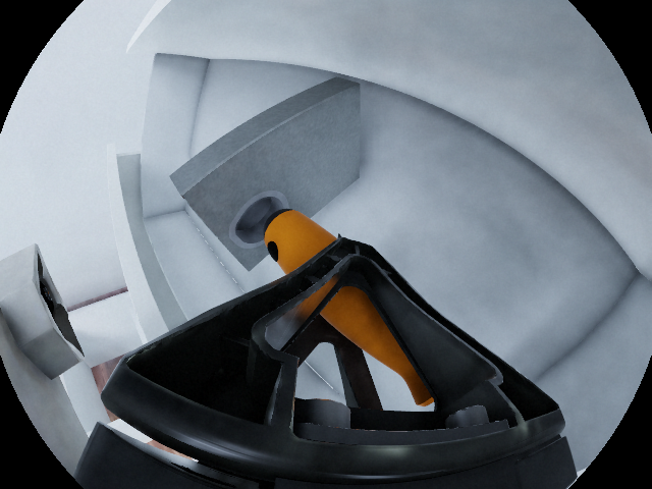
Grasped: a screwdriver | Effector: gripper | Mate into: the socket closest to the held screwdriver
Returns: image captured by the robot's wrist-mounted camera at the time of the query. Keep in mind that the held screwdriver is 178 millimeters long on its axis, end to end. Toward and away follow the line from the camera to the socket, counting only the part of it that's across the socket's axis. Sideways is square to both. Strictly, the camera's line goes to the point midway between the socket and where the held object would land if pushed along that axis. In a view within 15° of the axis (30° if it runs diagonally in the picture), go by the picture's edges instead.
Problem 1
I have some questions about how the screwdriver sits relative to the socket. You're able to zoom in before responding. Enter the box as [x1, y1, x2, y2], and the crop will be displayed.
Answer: [190, 140, 410, 360]
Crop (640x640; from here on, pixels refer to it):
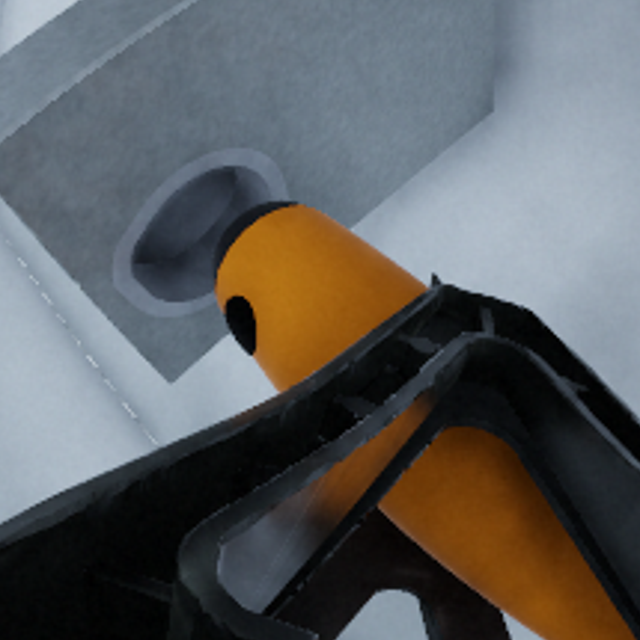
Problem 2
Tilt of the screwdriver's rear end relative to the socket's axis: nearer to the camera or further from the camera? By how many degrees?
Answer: Nearer, 7°
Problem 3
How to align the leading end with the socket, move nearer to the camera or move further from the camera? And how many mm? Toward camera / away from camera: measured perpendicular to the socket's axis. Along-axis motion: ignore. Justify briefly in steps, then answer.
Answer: Leading end at [257, 246], socket at [207, 237]
Gap along the axis ≈ 11.9 mm
Pushed straight in, it lands at [216, 208]
Its miss has a component of 13.2 px nearer to the camera
Scale that way ≈ 3.6 px/mm
Offset = 13.2 / 3.6 = 3.7 mm
Answer: Further, 3.7 mm
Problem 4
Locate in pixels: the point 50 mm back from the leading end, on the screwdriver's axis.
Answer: [471, 458]
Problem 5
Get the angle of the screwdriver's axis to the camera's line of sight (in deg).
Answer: 47°
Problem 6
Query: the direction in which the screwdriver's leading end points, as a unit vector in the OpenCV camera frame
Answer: [-0.64, -0.57, 0.51]
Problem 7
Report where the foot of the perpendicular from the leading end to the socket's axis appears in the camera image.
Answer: [247, 275]
